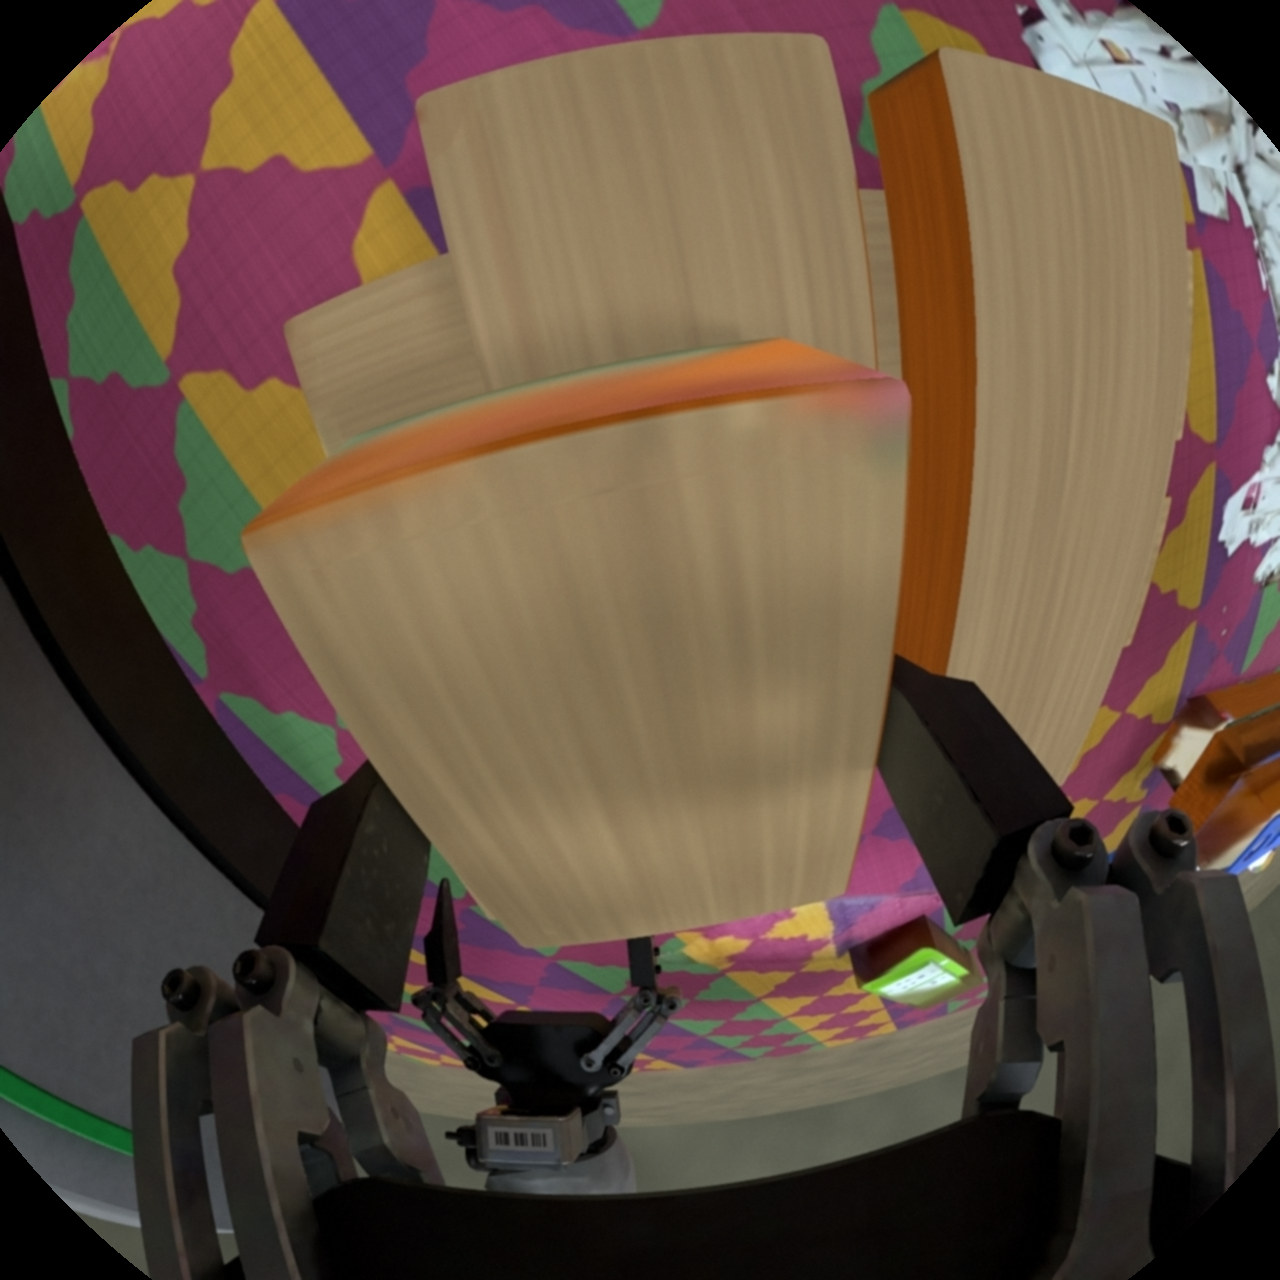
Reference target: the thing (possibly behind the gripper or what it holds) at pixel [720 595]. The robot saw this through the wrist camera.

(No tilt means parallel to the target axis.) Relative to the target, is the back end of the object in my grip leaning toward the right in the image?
Yes
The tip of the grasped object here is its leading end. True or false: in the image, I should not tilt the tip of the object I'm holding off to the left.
True
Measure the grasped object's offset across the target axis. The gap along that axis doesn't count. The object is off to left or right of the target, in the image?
Left
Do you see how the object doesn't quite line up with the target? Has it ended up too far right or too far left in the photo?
It's ended up too far left.
